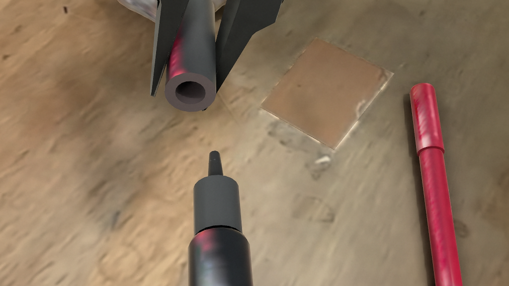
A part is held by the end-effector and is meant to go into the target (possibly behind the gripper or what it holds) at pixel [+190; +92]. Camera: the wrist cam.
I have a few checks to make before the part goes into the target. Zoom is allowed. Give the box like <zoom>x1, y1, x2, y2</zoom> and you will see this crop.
<zoom>90, 30, 290, 230</zoom>
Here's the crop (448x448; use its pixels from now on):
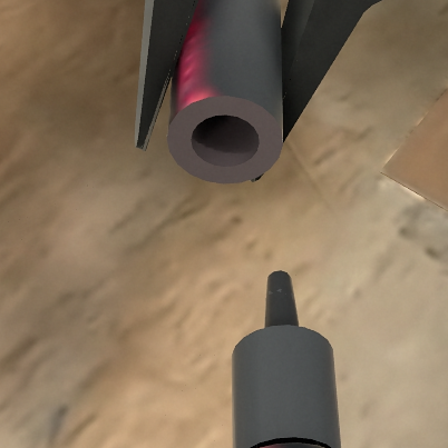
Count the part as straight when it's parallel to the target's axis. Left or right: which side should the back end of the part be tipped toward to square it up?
Left
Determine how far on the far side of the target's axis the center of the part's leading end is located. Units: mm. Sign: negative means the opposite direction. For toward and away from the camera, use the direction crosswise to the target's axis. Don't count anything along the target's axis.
1.5
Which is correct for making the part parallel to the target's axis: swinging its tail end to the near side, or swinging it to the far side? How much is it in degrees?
1 degree to the near side
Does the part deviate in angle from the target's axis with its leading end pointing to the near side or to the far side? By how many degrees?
1 degree to the near side
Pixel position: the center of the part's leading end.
[279, 277]
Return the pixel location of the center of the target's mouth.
[225, 141]
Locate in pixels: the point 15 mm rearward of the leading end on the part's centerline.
[283, 375]
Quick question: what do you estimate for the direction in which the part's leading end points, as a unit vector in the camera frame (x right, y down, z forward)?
[-0.08, -0.73, 0.68]
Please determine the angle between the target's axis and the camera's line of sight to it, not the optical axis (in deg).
40
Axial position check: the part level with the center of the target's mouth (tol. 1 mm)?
no
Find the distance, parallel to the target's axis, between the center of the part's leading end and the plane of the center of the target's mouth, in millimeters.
23.4 mm
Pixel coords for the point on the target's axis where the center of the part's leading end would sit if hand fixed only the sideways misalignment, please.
[221, 267]
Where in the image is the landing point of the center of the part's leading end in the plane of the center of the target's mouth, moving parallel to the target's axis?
[277, 150]
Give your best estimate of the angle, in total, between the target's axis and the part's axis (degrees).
2
